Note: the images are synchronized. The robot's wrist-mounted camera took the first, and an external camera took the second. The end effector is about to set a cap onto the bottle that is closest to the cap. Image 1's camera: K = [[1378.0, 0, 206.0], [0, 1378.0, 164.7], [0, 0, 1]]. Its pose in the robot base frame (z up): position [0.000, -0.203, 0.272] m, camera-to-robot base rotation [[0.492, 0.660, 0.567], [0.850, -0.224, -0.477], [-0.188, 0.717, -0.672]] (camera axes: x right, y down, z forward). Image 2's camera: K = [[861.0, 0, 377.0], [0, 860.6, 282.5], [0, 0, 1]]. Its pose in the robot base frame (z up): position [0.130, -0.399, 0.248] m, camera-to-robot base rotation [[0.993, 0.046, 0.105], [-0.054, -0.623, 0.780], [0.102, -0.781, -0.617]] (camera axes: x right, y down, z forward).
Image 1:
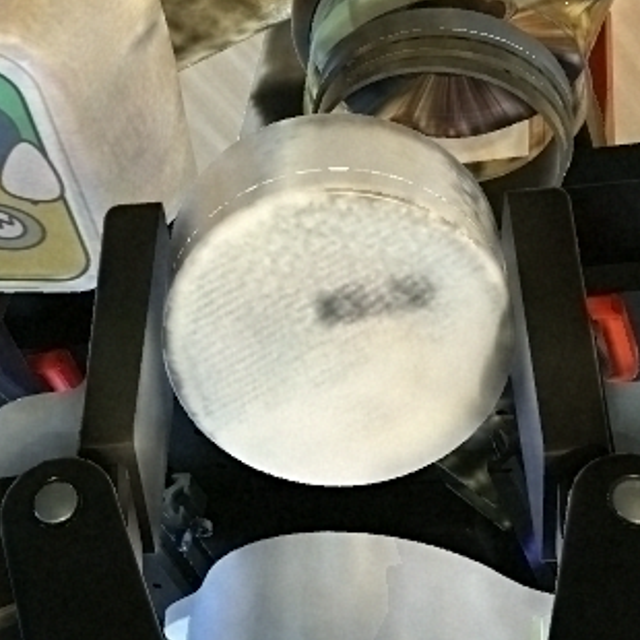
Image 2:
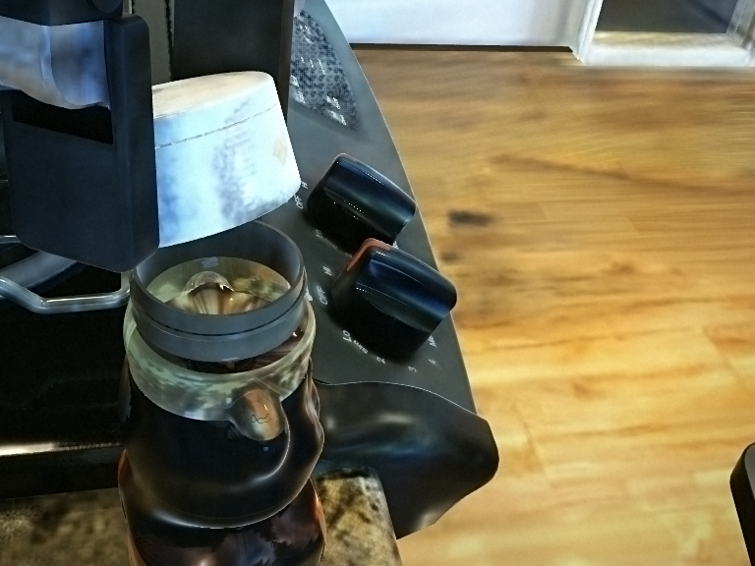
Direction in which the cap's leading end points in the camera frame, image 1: [0.06, -0.42, 0.91]
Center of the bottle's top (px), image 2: (219, 262)
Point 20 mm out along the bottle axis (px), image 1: (424, 277)
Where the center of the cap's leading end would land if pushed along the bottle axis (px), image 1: (351, 153)
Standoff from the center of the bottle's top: 19.2 mm
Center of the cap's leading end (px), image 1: (333, 263)
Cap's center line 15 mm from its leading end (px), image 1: (336, 327)
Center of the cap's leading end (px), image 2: (185, 208)
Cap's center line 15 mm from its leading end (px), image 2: (160, 123)
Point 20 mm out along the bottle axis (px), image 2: (218, 174)
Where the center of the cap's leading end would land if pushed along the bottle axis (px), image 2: (188, 294)
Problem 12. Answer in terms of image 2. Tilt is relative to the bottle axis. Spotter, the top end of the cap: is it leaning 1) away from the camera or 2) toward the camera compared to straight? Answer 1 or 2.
1
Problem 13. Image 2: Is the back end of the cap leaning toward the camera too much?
No
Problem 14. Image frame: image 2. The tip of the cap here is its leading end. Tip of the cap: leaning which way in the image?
Right
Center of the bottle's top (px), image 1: (437, 159)
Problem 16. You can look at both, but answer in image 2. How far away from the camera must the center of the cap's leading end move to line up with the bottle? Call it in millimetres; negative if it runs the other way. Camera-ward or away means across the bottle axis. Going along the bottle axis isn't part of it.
+9.6
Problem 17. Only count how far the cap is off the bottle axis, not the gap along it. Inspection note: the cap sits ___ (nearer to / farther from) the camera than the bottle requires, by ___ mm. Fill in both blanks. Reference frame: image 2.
Nearer to, 9.6 mm
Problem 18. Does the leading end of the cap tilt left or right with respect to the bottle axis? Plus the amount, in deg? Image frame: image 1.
Left, 7°
